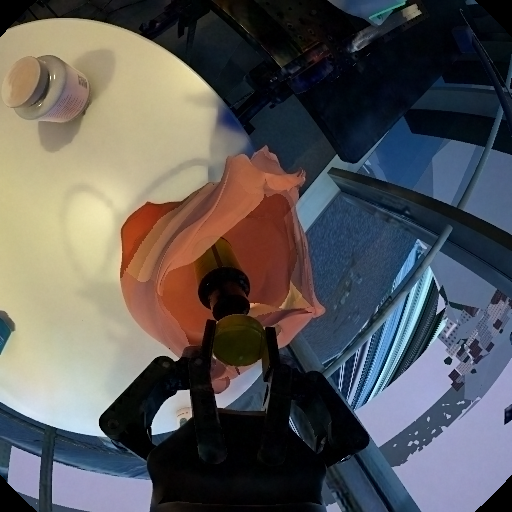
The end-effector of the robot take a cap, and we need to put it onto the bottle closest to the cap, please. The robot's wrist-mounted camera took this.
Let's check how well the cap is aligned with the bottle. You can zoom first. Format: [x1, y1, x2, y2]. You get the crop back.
[180, 280, 280, 380]
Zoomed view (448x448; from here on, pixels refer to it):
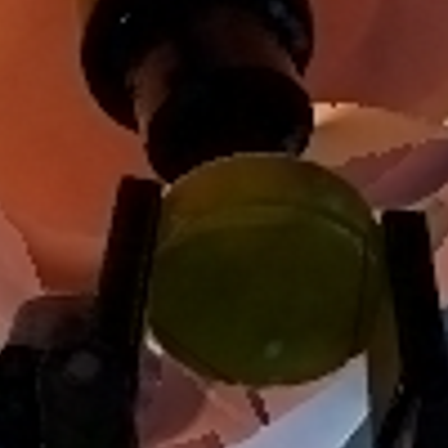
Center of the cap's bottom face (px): (263, 245)
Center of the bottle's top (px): (231, 134)
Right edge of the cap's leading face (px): (376, 220)
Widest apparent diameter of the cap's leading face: 230 px
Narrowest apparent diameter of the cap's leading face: 172 px
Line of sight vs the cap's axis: 41°
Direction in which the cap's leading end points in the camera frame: [-0.06, -0.36, 0.93]
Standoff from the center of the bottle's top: 2.5 cm
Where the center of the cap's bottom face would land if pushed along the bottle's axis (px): (230, 152)
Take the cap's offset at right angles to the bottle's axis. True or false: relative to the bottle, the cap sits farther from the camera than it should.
True
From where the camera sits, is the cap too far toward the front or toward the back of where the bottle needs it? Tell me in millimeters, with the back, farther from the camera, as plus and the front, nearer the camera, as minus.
+4 mm
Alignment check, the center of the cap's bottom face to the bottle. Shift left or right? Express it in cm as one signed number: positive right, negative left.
+0.1
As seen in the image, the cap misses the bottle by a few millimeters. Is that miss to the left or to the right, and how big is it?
To the left, 1 mm
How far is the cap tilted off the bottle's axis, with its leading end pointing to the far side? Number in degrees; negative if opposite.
+10
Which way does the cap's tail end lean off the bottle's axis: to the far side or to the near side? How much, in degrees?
Near side, 10°
